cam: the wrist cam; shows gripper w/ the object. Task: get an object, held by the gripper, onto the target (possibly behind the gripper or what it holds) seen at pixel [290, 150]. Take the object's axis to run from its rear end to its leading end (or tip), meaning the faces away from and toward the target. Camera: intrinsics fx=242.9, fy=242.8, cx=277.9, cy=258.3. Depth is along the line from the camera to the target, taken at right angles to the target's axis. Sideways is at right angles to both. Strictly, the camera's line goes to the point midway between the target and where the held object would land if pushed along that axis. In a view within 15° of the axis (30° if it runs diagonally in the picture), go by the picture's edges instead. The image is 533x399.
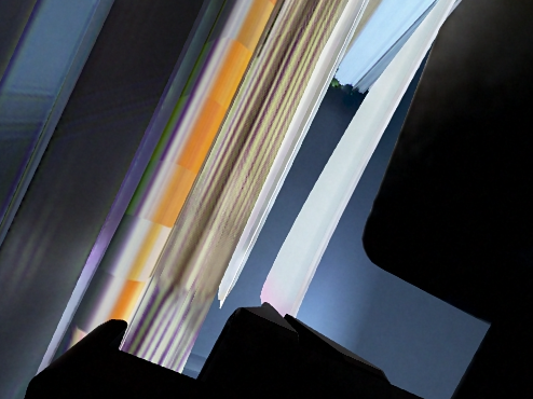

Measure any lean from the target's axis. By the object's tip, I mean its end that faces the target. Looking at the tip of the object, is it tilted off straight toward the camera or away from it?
Away

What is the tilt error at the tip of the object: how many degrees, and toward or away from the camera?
4° away from the camera

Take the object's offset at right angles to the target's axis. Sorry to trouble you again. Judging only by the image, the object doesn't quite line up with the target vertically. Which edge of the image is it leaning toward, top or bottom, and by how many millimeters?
Bottom, 9.5 mm
